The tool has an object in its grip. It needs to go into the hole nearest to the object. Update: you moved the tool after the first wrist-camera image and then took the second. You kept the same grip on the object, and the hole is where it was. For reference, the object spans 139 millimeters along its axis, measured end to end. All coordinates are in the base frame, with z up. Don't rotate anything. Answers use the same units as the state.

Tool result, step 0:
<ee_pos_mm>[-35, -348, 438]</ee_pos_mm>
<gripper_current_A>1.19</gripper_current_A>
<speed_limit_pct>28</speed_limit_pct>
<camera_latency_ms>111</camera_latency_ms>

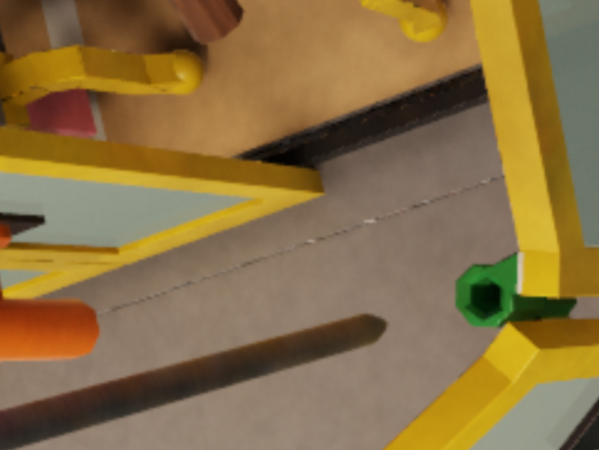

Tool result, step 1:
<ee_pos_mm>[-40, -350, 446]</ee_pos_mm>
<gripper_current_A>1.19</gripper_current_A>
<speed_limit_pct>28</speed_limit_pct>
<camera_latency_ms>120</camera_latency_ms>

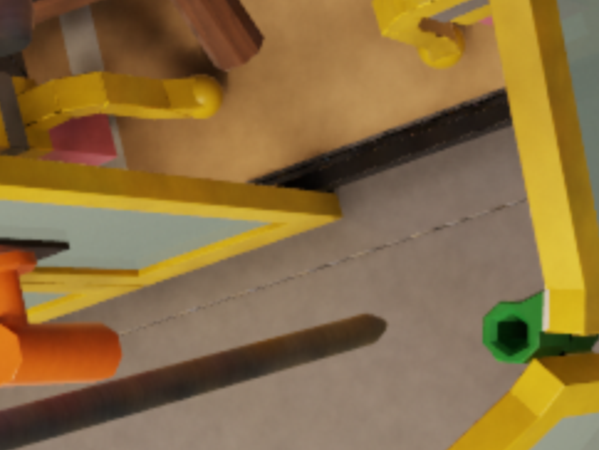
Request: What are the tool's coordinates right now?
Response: [-40, -350, 446]

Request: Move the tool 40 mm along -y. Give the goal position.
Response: [-40, -390, 446]
